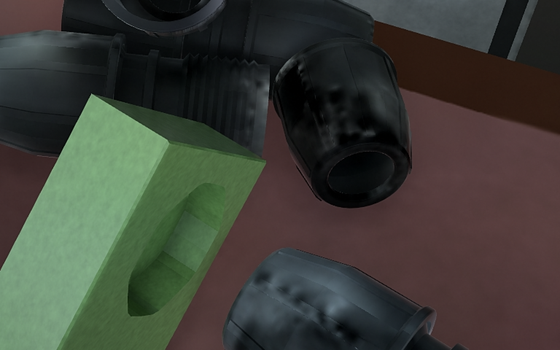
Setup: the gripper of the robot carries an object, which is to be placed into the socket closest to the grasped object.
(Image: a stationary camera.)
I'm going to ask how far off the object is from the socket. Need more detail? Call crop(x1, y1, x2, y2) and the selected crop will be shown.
crop(10, 20, 340, 350)
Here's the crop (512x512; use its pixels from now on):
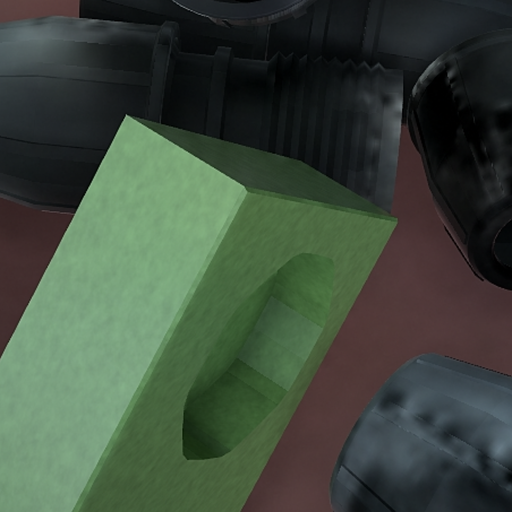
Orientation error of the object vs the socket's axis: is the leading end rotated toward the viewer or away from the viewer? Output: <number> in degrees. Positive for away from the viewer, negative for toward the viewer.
0
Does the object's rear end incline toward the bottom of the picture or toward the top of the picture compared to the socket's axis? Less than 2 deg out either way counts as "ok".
ok
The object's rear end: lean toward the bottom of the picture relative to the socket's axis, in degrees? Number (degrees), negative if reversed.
0
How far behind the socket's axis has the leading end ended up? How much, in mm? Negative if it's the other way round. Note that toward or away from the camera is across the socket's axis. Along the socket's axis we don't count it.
+25.6
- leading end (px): (380, 430)
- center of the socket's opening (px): (260, 357)
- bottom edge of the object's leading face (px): (330, 510)
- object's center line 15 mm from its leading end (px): (447, 472)
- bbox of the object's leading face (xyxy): [324, 348, 434, 510]
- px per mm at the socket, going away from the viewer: 2.1
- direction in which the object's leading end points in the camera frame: [-0.82, -0.48, 0.32]
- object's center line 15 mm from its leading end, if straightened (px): (447, 473)
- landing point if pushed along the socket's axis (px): (304, 380)
